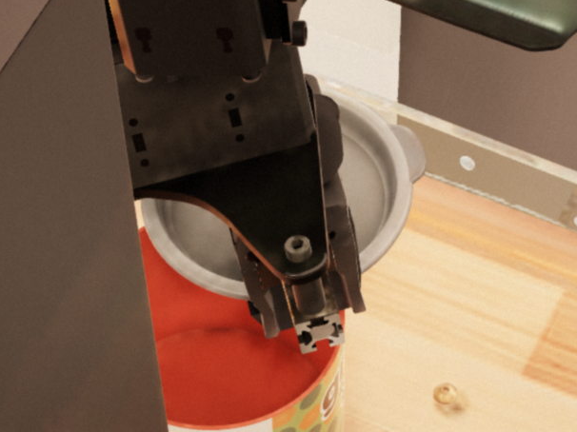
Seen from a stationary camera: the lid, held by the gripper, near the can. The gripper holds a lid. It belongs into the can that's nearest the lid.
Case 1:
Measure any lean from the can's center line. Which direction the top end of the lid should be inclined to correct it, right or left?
It should be inclined to the right.
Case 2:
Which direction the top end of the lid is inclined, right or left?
It is inclined to the left.
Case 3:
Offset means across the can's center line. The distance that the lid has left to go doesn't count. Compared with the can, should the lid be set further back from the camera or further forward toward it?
Further forward
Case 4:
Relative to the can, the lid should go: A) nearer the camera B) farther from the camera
A
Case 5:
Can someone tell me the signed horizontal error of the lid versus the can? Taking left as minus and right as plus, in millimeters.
+17 mm
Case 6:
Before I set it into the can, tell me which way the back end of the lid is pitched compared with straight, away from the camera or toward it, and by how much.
Away from the camera by 2°
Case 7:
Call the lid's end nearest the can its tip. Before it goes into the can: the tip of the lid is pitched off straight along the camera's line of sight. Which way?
Toward the lens
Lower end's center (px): x=277, y=203
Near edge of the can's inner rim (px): x=215, y=426
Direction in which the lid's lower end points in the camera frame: [0.08, 0.62, 0.78]
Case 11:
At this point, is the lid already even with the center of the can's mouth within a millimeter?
No
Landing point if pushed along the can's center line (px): x=278, y=218
